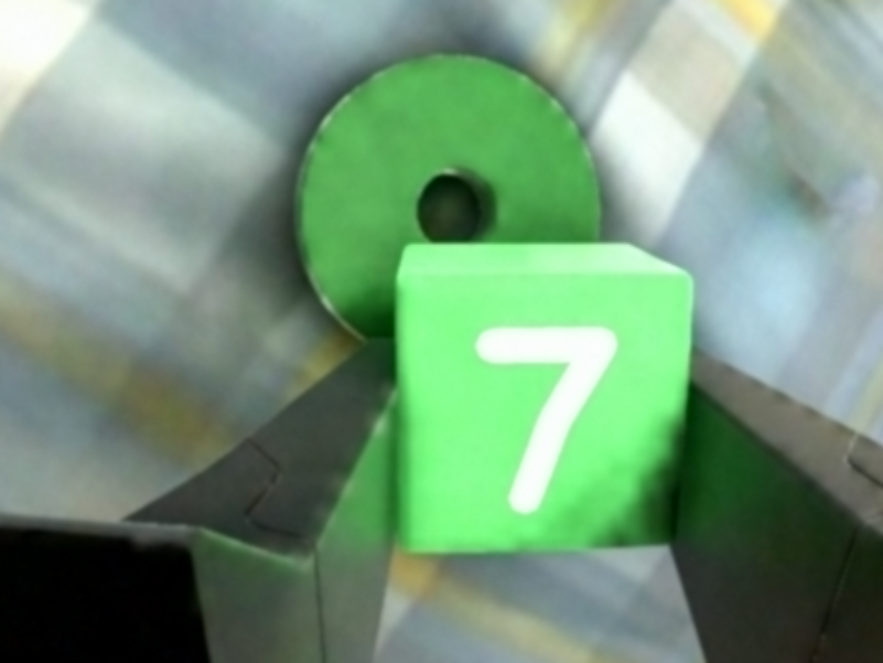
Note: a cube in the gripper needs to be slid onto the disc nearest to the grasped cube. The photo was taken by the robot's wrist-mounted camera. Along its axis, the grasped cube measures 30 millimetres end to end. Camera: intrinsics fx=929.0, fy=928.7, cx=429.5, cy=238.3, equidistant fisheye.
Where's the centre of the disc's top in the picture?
(458, 211)

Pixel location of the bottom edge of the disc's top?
(430, 367)

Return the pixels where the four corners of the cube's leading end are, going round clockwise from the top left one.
(404, 243), (631, 243), (623, 460), (404, 463)

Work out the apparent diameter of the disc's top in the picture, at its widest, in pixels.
313

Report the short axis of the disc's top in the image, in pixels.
297

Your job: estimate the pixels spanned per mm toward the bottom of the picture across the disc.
7.2

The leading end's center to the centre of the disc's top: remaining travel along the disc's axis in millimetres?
9.1 mm

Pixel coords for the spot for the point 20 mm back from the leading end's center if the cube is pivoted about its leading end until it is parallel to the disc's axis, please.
(580, 379)

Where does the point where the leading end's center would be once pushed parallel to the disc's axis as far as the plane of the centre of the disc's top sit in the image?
(494, 347)

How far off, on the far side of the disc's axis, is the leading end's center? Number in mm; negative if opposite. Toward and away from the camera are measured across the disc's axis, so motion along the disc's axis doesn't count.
8.9

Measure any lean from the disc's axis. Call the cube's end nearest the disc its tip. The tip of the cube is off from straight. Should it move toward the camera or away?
toward

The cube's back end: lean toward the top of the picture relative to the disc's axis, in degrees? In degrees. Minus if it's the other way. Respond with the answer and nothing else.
-7

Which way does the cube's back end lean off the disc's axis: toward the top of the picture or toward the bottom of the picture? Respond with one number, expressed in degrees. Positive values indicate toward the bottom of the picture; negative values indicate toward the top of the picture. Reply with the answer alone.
7

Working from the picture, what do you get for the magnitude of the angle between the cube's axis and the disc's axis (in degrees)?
16
